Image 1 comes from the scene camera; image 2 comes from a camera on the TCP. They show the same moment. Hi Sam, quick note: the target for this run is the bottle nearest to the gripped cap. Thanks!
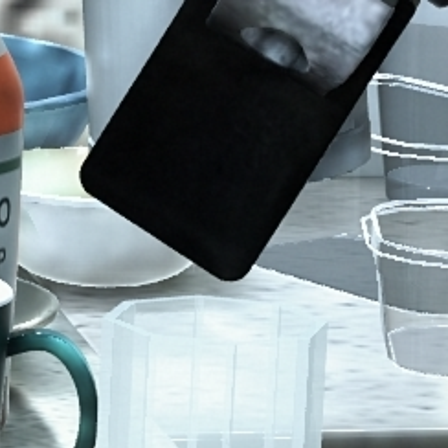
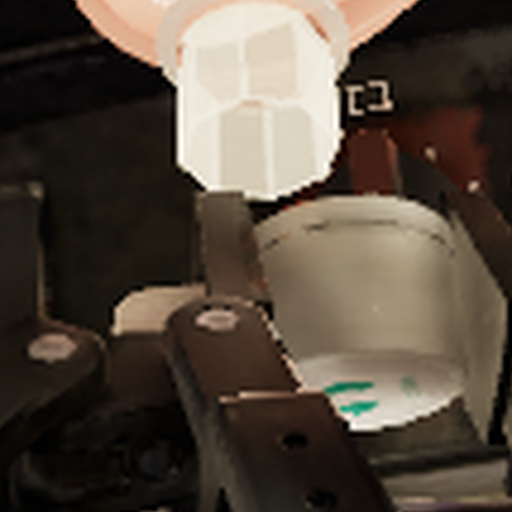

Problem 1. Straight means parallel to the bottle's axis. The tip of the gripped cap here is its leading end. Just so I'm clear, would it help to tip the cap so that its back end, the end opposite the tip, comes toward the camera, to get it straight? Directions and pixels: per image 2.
Yes
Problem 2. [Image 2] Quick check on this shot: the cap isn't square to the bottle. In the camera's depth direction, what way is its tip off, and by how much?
Toward the camera, 6°
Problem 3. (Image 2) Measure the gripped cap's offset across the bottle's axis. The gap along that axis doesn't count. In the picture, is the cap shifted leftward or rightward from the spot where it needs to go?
It's shifted rightward.
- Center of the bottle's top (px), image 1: [215, 317]
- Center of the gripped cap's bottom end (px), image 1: [231, 166]
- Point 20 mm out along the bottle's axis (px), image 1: [222, 146]
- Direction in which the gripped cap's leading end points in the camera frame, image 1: [0.06, 0.96, 0.26]
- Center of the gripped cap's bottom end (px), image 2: [345, 248]
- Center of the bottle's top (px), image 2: [257, 150]
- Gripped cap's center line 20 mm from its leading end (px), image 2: [358, 375]
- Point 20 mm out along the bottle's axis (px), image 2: [263, 256]
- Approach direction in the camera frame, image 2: [0.03, -0.76, 0.65]
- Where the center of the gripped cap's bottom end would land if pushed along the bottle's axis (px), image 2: [334, 142]
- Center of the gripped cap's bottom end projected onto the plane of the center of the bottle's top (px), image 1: [224, 342]
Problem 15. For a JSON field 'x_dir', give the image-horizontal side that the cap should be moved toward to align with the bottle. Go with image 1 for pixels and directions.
left
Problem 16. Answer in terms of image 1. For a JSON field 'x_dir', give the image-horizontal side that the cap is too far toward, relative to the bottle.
right
